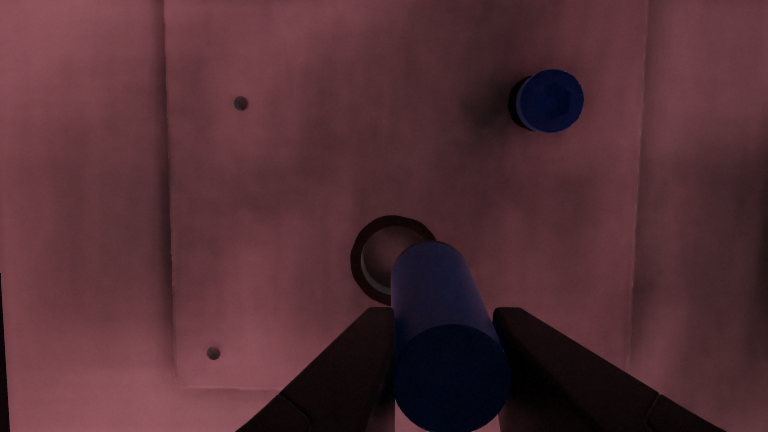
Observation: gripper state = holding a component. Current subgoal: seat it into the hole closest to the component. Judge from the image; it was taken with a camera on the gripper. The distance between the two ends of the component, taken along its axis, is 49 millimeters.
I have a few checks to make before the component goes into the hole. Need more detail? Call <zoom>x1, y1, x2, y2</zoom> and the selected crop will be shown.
<zoom>300, 152, 580, 432</zoom>
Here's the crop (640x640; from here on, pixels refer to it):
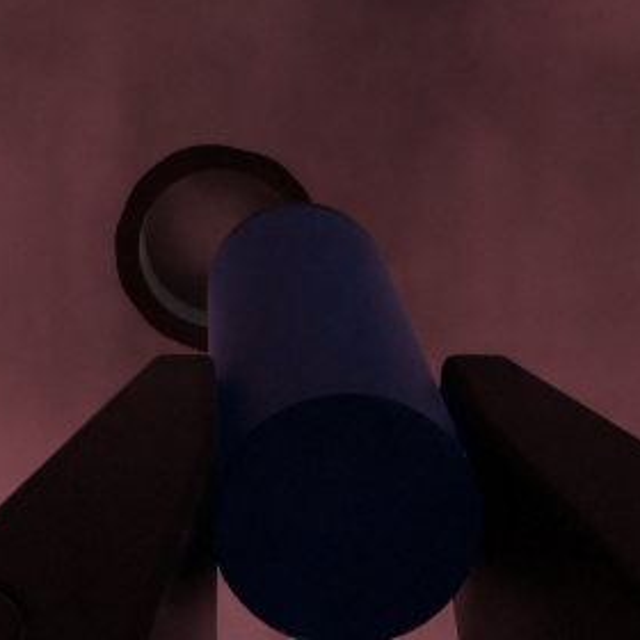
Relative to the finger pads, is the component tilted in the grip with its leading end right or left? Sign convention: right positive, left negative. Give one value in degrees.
1
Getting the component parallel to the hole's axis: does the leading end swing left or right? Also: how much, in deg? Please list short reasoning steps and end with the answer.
Leading end at (297, 288)
30 mm back along its center line: (321, 407)
If it were straight, that would be at (303, 377)
The difference has a component of 18.0 px right
At about 14.25 px/mm, that's 18.0 / 14.25 = 1.3 mm
Its tail end leans asin(1.3 / 30) = 2° that way, so its leading end points left
Final answer: right, 2°
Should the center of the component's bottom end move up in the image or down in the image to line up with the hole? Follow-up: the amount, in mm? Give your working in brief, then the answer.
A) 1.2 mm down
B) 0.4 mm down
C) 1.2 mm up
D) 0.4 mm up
Leading end at (297, 288), hole at (220, 250)
Gap along the axis ≈ 24.1 mm
Pushed straight in, it lands at (294, 239)
Its miss has a component of 11.5 px up in the image
Scale that way ≈ 9.43 px/mm
Offset = 11.5 / 9.43 = 1.2 mm
Final answer: A
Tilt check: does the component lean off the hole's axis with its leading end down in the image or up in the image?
up
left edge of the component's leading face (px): (207, 288)
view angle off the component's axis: 16°
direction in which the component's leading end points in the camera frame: [0.01, -0.19, 0.98]
